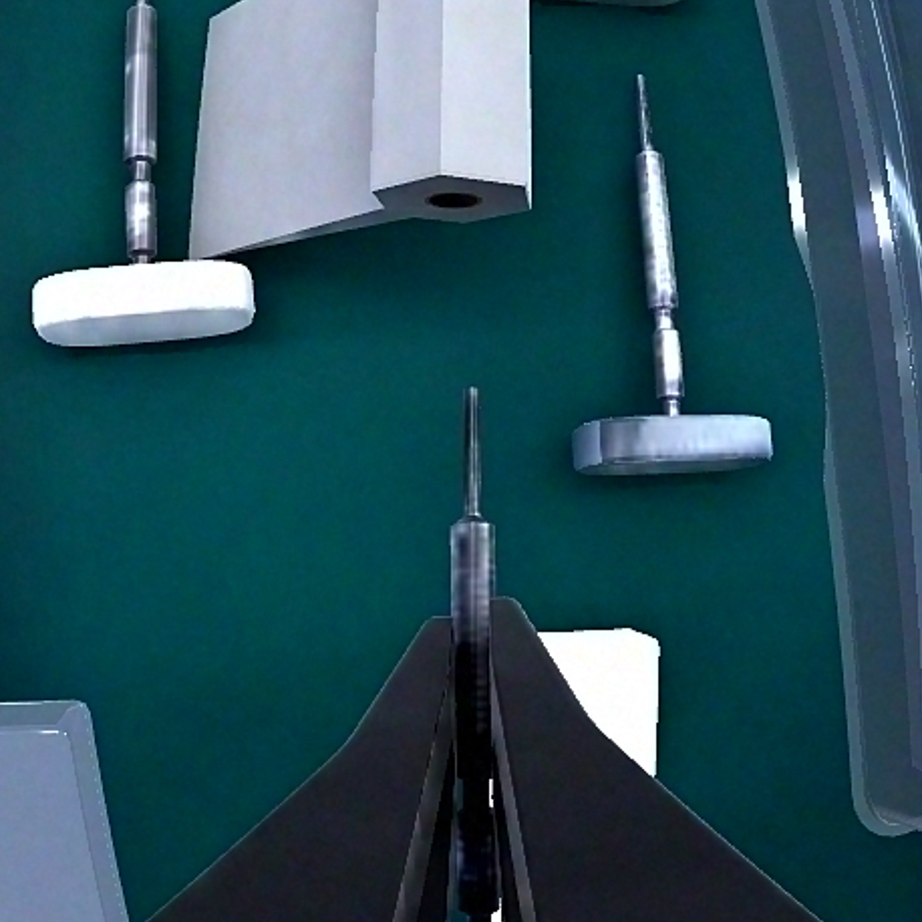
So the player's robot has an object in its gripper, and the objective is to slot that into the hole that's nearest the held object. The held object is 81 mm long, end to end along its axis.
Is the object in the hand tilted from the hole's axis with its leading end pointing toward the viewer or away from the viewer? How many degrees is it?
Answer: 15.1 degrees away

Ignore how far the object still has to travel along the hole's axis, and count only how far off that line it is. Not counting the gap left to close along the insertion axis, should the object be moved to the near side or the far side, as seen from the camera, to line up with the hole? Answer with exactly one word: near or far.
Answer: near

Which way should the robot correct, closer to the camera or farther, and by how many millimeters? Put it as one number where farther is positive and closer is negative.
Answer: -2.8 mm

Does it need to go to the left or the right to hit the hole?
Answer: left

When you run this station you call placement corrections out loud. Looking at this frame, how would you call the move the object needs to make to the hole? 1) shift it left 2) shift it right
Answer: 1
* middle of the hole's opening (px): [453, 200]
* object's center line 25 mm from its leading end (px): [473, 572]
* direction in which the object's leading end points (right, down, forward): [-0.02, -0.92, 0.39]
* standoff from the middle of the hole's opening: 25.2 mm
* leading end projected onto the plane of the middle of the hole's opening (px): [471, 206]
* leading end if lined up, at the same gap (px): [452, 385]
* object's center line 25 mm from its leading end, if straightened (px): [472, 573]
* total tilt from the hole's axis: 15.1 degrees
